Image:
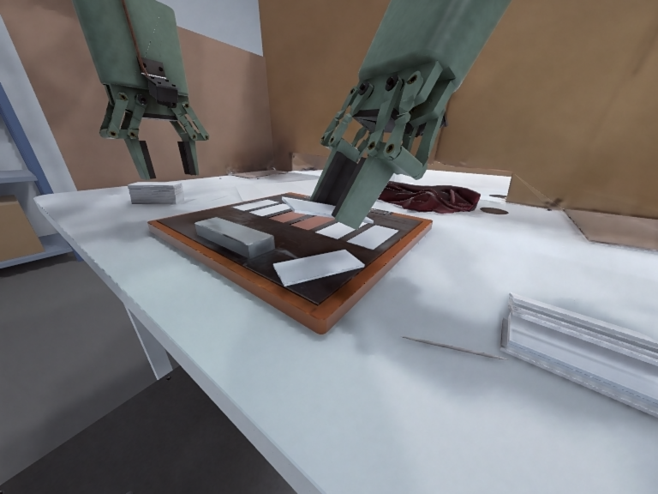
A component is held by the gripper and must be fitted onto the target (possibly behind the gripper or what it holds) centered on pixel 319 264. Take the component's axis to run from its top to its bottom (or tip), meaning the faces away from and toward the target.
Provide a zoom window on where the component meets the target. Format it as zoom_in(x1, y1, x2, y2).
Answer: zoom_in(260, 190, 420, 350)
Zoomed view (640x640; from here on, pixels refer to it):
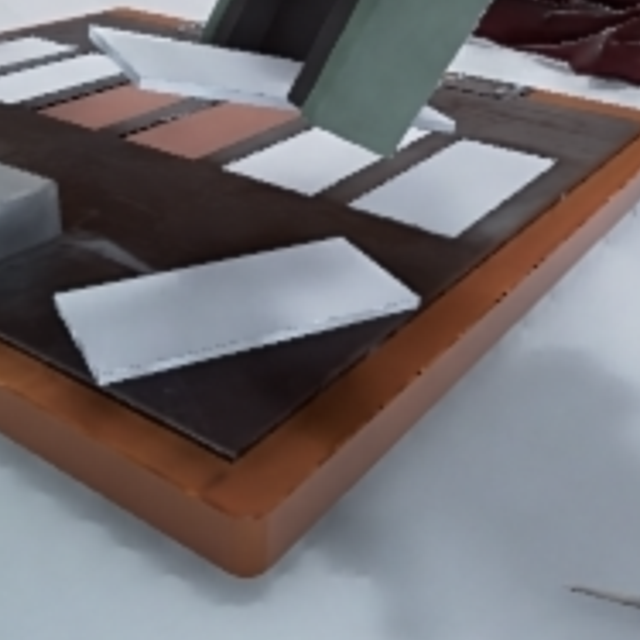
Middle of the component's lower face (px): (275, 85)
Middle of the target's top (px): (237, 296)
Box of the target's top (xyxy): [52, 235, 421, 376]
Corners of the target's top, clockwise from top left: (52, 294), (342, 235), (421, 297), (97, 376)
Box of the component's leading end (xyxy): [88, 35, 452, 132]
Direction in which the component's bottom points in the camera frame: [-0.26, 0.90, 0.36]
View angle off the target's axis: 61°

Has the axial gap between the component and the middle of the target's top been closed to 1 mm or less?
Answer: No
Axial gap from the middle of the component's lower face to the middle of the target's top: 0.0451 m
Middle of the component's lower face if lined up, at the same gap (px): (239, 102)
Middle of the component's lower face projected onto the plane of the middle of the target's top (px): (270, 269)

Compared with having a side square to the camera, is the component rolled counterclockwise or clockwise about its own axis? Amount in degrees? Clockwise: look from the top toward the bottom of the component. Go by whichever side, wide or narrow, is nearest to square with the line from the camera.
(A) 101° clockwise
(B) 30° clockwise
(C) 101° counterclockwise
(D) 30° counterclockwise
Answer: D

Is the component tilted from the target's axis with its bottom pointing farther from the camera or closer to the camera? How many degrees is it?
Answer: 3° closer

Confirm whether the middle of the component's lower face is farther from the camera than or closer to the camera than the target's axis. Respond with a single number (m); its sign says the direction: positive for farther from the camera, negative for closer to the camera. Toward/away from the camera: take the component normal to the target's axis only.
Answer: +0.0132

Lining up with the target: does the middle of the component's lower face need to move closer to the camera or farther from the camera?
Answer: Closer
